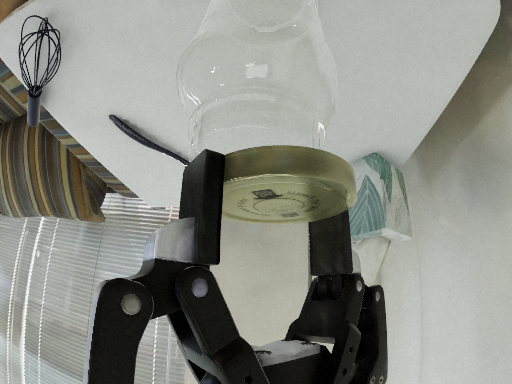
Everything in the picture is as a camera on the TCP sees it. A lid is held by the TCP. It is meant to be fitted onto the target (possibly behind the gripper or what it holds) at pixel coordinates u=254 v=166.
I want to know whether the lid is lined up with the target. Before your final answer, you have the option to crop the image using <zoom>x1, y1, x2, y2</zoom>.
<zoom>110, 60, 380, 330</zoom>
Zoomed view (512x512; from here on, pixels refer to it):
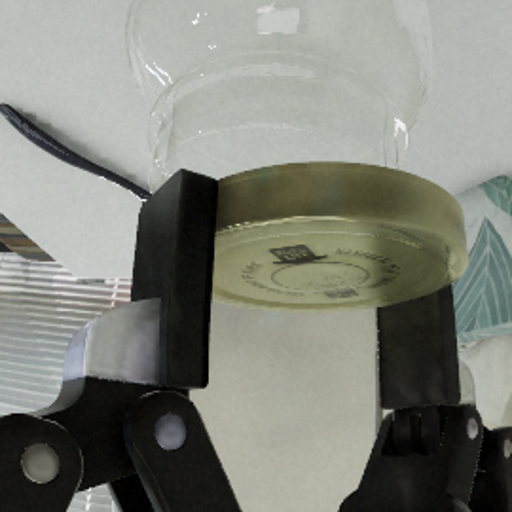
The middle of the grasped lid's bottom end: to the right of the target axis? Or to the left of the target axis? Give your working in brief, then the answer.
Leading end at [317, 234], target at [273, 201]
Gap along the axis ≈ 7.5 mm
Pushed straight on, it lands at [318, 205]
Its miss has a component of 45.1 px to the right
Scale that way ≈ 4.31 px/mm
Offset = 45.1 / 4.31 = 10.5 mm
Answer: right
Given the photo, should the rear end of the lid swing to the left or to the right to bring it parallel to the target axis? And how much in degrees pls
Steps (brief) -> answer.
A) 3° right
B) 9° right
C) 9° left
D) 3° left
Leading end at [317, 234]
10 mm back along its center line: [318, 276]
If it were straight, that would be at [316, 275]
The difference has a component of 2.1 px to the right
At about 4.56 px/mm, that's 2.1 / 4.56 = 0.5 mm
Its rear end leans asin(0.5 / 10) = 3° that way, so its leading end points to the left
Answer: D
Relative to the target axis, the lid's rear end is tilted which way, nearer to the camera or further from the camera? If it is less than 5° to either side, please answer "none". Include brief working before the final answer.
If it were straight, the lid would be seen about 65° from end-on
It's seen about 68° from end-on
Its rear end leans 68 - 65 = 3° further from the camera, so its leading end points nearer to the camera
Answer: none
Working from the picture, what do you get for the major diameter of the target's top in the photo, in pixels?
253 px
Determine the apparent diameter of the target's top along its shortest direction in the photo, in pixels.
126 px
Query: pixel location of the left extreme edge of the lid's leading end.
[173, 234]
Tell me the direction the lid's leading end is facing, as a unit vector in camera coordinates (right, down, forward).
[0.01, -0.94, 0.34]
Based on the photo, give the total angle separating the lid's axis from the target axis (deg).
4°
